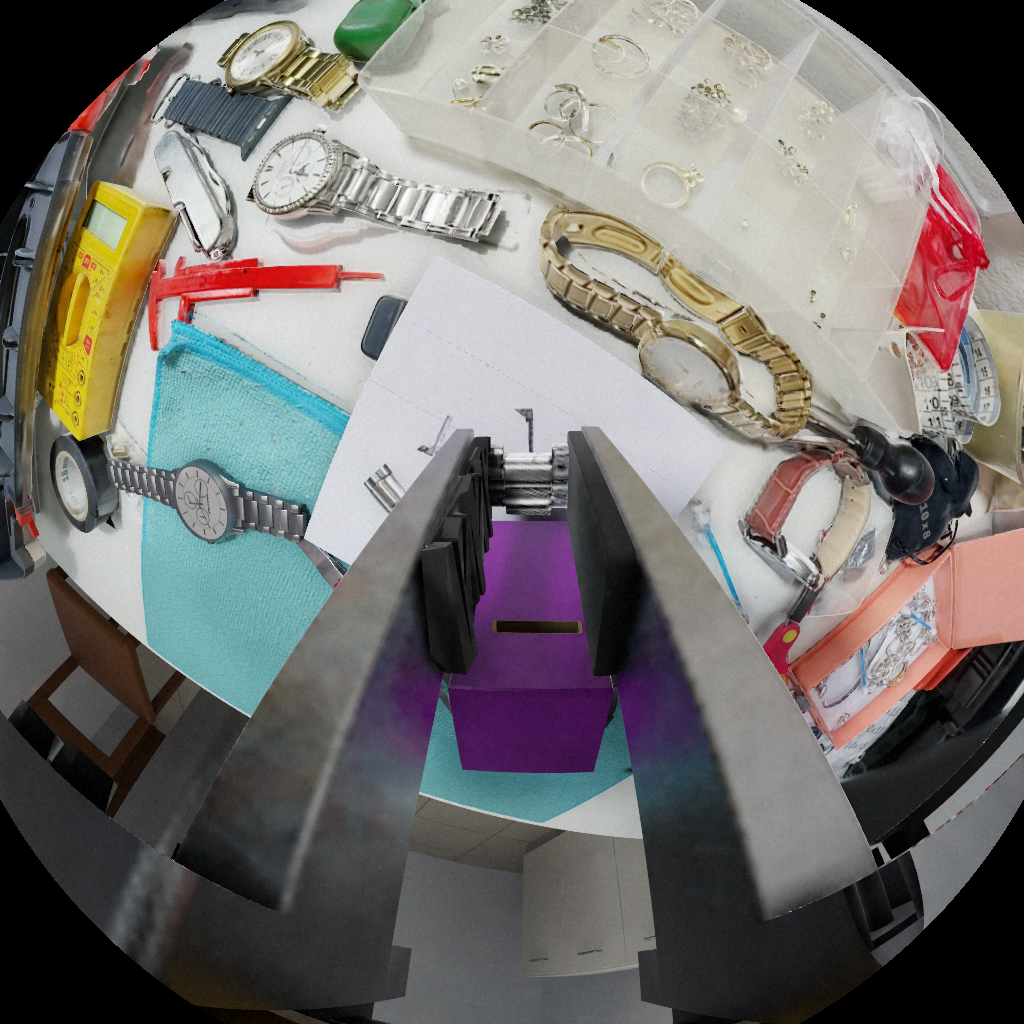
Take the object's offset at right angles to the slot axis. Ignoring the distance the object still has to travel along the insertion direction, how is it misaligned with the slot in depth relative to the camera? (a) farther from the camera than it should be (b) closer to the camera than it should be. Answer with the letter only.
a

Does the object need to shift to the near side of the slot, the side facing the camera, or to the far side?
near

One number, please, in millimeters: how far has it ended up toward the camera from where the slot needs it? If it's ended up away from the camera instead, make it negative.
-9.2 mm

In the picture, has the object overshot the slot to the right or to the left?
It has overshot to the left.

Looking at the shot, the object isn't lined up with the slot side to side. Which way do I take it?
Right

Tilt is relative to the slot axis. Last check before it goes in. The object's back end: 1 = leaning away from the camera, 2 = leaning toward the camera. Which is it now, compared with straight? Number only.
2

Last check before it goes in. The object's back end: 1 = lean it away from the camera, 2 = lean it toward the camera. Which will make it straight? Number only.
1
